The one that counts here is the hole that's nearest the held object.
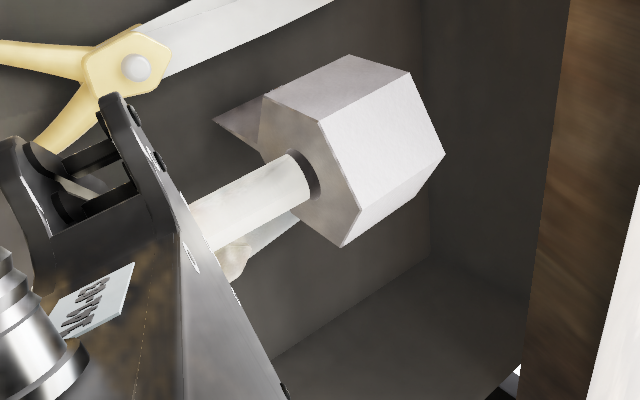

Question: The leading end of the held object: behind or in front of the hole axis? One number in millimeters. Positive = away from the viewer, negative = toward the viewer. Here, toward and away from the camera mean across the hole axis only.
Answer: 0.8
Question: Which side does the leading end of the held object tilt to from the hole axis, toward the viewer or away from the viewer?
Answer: toward
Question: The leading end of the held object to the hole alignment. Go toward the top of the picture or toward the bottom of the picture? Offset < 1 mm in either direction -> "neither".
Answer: neither
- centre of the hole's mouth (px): (302, 174)
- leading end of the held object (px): (297, 176)
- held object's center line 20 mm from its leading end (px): (249, 202)
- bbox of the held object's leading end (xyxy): [284, 154, 310, 198]
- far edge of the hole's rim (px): (292, 180)
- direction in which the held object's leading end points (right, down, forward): [0.84, -0.47, 0.27]
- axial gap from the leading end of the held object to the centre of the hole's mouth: 1.6 mm
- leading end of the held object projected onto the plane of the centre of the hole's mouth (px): (301, 174)
